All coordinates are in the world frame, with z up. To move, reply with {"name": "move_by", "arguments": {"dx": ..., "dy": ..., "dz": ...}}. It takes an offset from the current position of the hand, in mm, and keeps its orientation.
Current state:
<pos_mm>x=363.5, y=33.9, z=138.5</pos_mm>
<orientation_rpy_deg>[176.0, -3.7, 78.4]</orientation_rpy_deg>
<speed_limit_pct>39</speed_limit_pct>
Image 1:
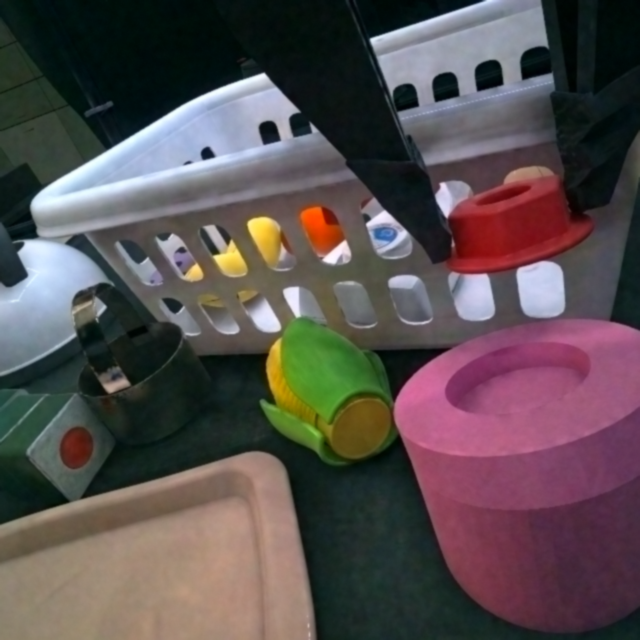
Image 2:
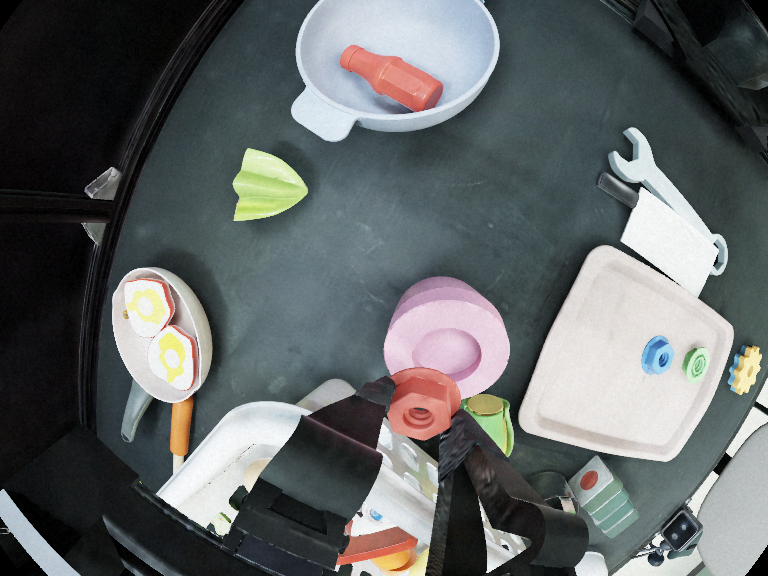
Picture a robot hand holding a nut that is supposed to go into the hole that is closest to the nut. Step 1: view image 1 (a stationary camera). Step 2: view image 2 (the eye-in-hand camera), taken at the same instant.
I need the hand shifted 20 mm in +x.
{"name": "move_by", "arguments": {"dx": 20.0, "dy": 0.0, "dz": 0.0}}
